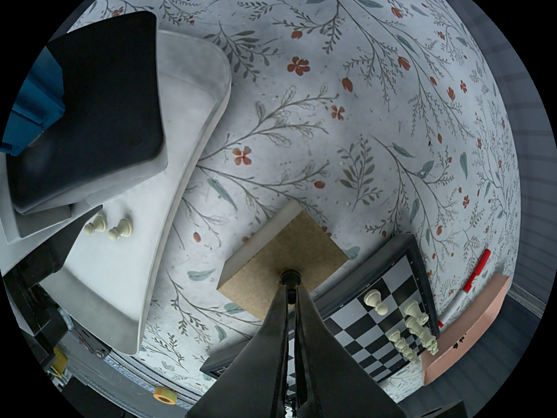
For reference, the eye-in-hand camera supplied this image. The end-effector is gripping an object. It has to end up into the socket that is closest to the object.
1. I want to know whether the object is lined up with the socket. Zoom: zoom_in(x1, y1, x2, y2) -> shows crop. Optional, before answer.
zoom_in(250, 230, 350, 330)
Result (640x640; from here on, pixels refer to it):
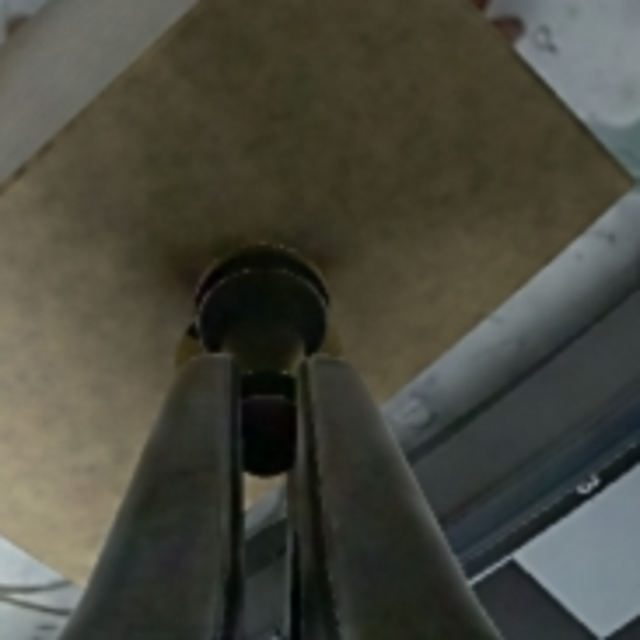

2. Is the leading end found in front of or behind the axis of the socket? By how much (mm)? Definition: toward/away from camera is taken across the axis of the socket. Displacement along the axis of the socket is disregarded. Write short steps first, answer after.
Leading end at (262, 298), socket at (259, 362)
Gap along the axis ≈ 0.8 mm
Pushed straight in, it lands at (260, 293)
Its miss has a component of 65.8 px toward the viewer
Scale that way ≈ 8.52 px/mm
Offset = 65.8 / 8.52 = 7.7 mm
Final answer: 7.7 mm in front

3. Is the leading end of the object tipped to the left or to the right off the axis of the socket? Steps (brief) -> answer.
Leading end at (262, 298)
20 mm back along its center line: (265, 432)
If it were straight, that would be at (300, 432)
The difference has a component of 33.6 px to the left
At about 12.86 px/mm, that's 33.6 / 12.86 = 2.6 mm
Its rear end leans asin(2.6 / 20) = 7° that way, so its leading end points to the right
Final answer: Right
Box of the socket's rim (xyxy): [173, 292, 343, 427]
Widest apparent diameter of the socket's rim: 171 px
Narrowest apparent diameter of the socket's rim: 133 px
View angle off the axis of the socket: 37 deg
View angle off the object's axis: 32 deg
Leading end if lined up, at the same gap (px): (260, 367)
